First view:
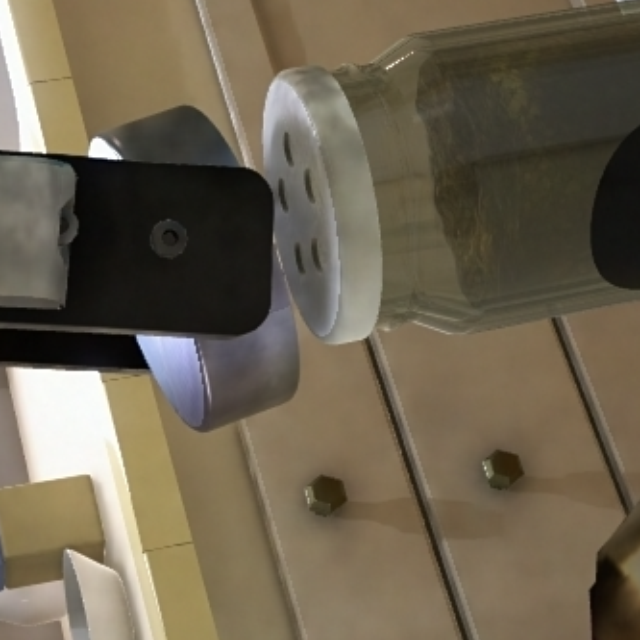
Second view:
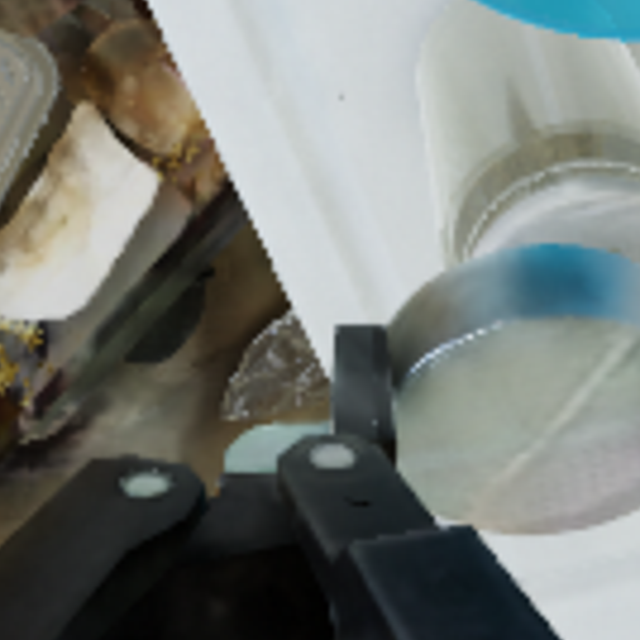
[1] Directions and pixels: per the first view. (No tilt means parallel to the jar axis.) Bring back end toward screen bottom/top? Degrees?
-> Toward screen top, 9°
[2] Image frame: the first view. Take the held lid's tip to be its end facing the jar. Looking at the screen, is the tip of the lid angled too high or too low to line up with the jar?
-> Too high
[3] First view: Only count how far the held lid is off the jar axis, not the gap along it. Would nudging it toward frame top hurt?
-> No
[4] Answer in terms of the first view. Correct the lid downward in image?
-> No
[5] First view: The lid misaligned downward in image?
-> Yes
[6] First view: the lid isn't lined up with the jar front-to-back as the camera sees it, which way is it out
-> back, away from the camera
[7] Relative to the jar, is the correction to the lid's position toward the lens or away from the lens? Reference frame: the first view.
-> Toward the lens
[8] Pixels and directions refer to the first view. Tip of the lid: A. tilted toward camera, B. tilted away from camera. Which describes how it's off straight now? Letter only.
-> B
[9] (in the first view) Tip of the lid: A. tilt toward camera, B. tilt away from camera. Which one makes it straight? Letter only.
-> A
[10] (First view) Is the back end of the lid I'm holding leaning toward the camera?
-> Yes.
